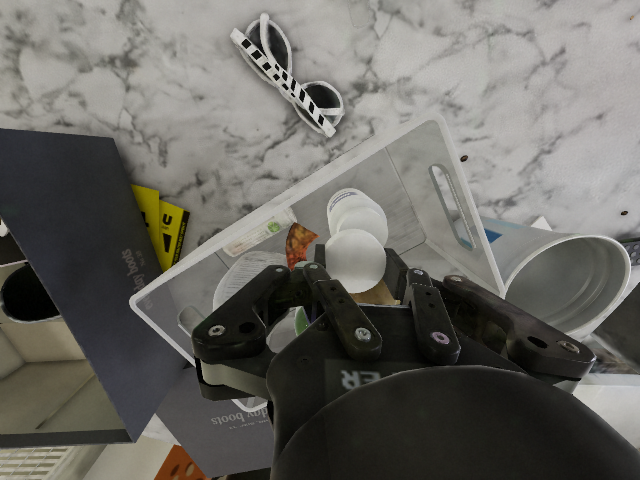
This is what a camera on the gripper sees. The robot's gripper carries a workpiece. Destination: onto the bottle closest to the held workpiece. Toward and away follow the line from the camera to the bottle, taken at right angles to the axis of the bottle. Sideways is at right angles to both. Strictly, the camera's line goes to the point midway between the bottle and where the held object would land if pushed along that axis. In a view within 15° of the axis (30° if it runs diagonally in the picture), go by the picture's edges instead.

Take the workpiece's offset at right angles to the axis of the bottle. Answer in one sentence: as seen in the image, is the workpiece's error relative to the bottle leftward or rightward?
Its error is leftward.

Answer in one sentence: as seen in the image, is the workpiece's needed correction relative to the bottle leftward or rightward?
Its needed correction is rightward.

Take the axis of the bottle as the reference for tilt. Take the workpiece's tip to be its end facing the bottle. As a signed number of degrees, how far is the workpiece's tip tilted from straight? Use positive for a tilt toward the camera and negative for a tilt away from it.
-4°

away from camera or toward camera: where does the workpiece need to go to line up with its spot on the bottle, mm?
toward camera, 8 mm

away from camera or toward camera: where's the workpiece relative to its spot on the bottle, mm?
away from camera, 8 mm

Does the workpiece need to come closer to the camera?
Yes.
